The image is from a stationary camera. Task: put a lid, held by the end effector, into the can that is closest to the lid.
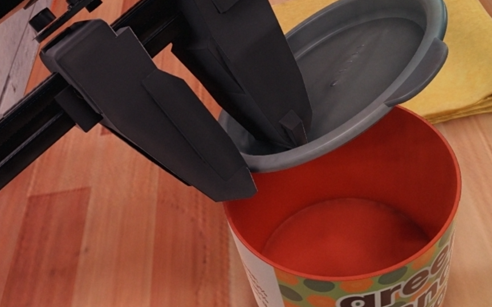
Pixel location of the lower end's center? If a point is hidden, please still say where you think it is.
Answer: [330, 87]

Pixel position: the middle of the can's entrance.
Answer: [335, 175]

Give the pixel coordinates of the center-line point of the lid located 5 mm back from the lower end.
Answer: [320, 73]

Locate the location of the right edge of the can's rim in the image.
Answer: [455, 164]

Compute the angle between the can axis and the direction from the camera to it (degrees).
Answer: 39.1°

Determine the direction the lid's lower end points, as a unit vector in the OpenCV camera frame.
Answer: [0.60, 0.66, 0.46]

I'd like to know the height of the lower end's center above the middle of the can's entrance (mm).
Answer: 21 mm

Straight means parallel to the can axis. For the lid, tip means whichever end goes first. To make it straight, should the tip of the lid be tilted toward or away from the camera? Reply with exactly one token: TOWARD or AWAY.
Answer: AWAY

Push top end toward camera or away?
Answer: toward

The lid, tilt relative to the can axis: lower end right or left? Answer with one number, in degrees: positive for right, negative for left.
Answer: +26.1

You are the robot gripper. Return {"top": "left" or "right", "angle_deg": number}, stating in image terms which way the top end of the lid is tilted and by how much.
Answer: {"top": "left", "angle_deg": 26.1}

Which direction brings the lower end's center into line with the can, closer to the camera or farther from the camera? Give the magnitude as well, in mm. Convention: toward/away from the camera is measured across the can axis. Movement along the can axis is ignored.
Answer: closer, 13 mm

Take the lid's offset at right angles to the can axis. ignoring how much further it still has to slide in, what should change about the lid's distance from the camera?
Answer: make it closer

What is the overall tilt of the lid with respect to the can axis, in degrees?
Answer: 28.1°
